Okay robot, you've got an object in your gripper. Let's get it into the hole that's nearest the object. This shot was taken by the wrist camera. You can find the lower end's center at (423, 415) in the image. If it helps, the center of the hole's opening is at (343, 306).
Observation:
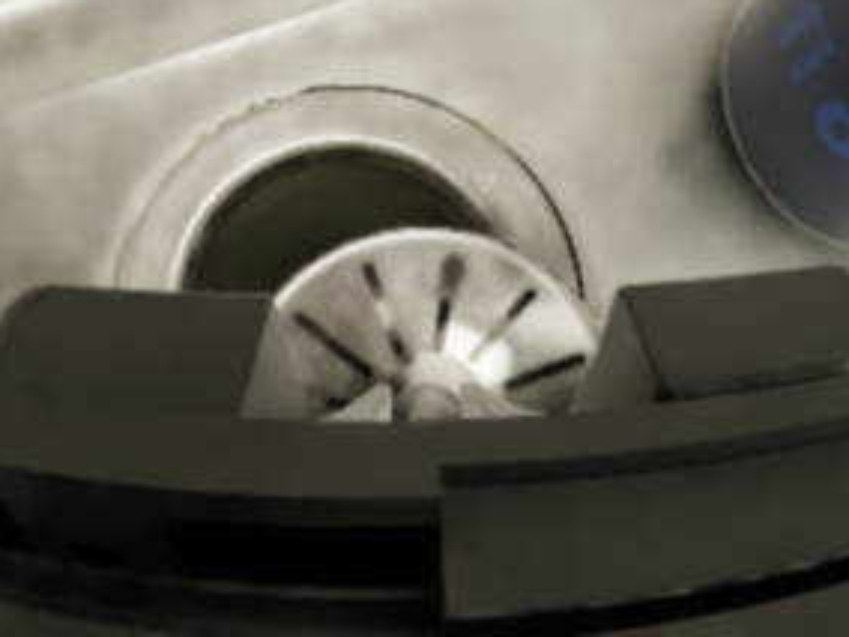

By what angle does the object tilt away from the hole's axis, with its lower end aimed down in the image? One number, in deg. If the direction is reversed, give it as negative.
-5

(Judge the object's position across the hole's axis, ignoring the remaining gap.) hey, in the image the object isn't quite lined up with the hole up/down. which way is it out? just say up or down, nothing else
down

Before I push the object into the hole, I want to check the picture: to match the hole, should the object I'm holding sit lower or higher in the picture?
higher

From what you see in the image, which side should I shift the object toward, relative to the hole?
The left

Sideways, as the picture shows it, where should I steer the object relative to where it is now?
Further left

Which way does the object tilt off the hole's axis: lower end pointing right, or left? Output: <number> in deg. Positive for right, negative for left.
0
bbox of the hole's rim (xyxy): [103, 79, 590, 555]
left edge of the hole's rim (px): (103, 292)
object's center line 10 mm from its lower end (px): (425, 419)

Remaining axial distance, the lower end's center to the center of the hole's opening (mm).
Unclear from nearly end-on: roughly 0 to 20 mm. A look from the side would help.
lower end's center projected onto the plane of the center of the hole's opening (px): (422, 415)
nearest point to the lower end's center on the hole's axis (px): (341, 303)
